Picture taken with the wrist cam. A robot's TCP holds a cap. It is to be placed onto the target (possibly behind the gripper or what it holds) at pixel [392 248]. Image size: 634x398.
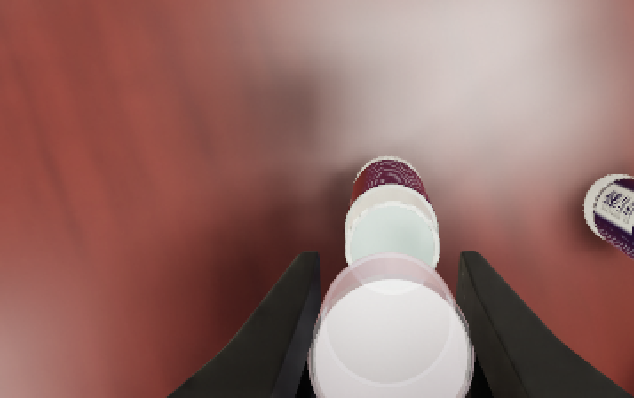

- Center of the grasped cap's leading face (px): [388, 319]
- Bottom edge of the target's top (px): [392, 295]
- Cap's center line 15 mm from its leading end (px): [390, 341]
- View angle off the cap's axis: 13°
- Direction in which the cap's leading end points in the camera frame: [-0.05, 0.06, 1.00]
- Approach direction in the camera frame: [-0.04, -0.05, 1.00]
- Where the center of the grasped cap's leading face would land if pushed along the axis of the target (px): [386, 269]
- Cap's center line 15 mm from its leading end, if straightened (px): [389, 351]
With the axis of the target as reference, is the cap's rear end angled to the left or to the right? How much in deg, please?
0°
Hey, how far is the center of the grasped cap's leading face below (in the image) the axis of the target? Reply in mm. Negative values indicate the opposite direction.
5.0
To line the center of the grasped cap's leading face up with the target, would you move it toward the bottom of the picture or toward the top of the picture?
Up
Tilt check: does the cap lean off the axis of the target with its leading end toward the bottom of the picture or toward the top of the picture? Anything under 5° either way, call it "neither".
Down
